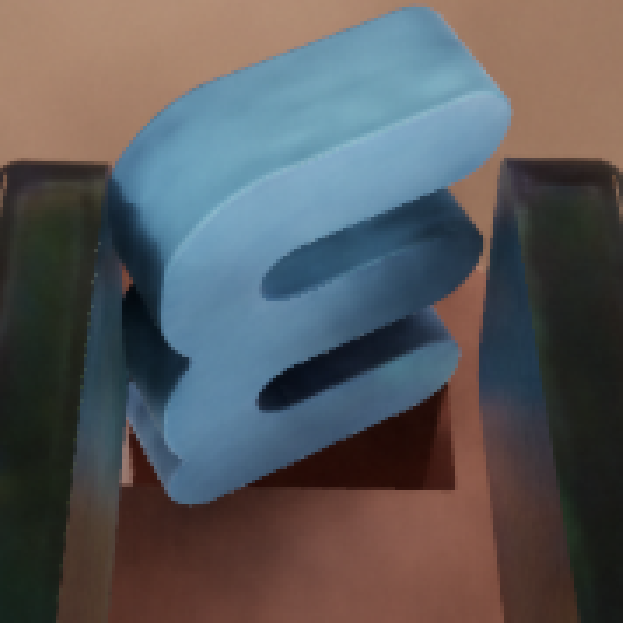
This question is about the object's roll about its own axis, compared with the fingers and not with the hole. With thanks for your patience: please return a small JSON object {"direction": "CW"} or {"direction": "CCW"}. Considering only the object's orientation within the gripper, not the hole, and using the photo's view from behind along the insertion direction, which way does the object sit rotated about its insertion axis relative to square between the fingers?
{"direction": "CCW"}
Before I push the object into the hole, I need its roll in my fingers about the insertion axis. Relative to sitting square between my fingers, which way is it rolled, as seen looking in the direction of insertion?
Counterclockwise
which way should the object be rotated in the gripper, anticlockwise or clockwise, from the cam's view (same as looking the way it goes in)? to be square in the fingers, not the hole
clockwise
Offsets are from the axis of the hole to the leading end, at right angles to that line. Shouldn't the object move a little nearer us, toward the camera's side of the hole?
No
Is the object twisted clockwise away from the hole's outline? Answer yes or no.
No
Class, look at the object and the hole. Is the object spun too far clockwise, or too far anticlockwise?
anticlockwise
